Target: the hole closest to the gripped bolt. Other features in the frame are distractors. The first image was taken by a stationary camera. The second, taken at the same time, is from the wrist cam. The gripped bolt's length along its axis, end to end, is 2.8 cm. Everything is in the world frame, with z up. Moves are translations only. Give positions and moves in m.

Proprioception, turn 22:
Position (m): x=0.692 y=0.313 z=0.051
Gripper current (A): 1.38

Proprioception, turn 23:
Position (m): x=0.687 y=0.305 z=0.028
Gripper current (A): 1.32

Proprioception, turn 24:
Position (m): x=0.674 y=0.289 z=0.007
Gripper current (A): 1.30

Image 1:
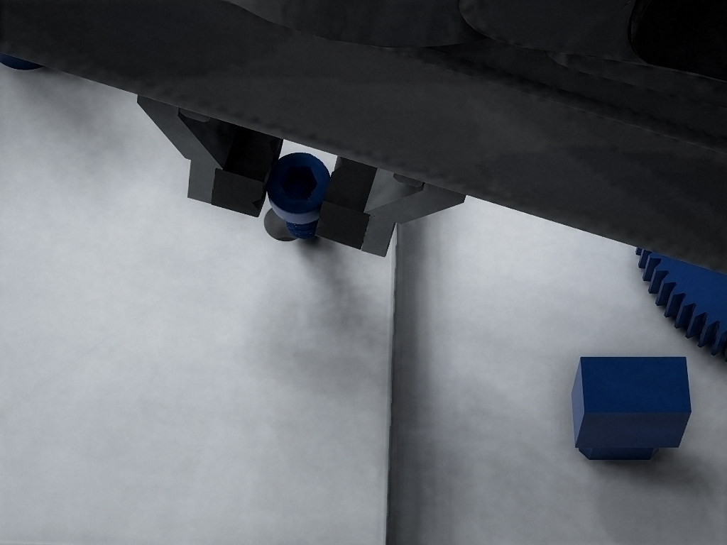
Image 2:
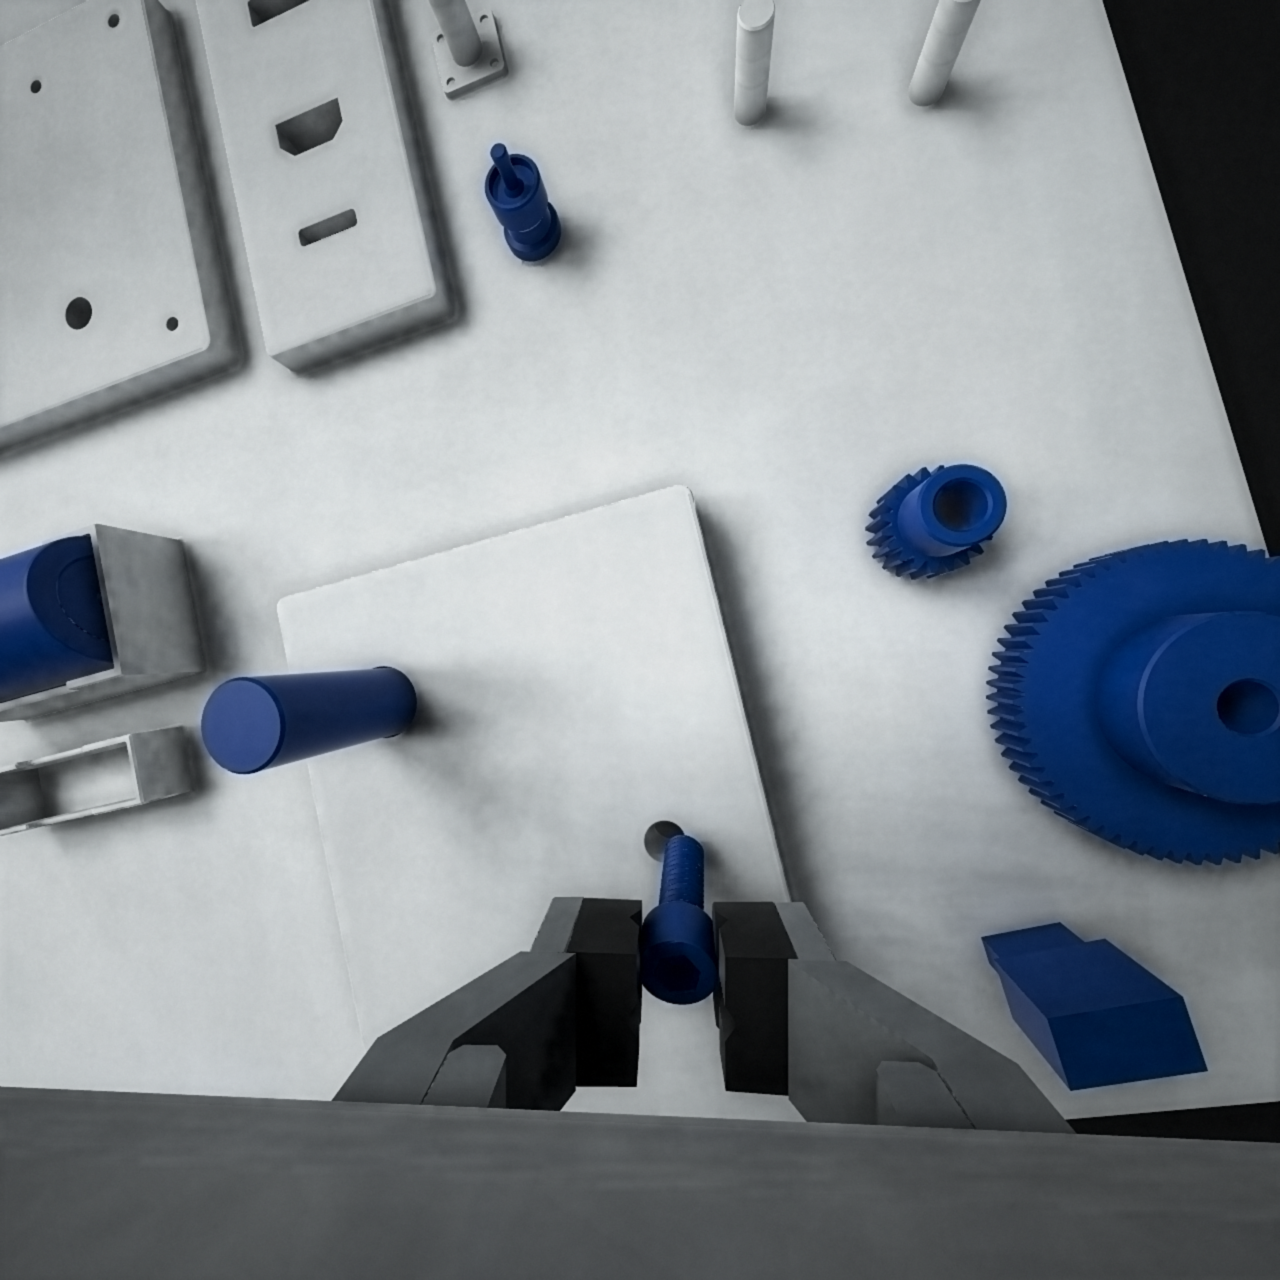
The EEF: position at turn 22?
x=0.692 y=0.313 z=0.051

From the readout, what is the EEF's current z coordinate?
0.007

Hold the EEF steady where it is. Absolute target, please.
x=0.674 y=0.289 z=0.007

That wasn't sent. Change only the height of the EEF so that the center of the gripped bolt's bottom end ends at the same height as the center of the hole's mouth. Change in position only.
x=0.000 y=0.000 z=-0.003
